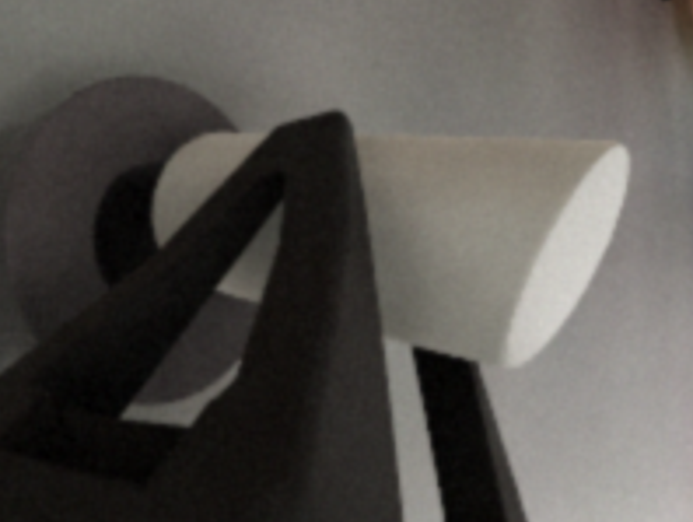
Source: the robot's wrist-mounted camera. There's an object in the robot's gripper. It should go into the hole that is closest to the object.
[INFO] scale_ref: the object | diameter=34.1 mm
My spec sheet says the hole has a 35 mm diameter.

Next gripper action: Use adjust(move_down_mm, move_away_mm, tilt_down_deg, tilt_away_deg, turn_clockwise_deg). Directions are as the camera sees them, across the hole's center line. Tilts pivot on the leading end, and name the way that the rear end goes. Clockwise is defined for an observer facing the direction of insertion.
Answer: adjust(5.1, -8.7, -10, 4, 0)
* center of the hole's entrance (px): [160, 238]
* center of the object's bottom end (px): [214, 209]
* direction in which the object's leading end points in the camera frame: [-0.67, -0.06, 0.74]
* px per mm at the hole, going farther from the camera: 3.6
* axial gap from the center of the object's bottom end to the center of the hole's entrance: 9.7 mm
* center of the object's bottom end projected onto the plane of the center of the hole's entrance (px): [188, 213]
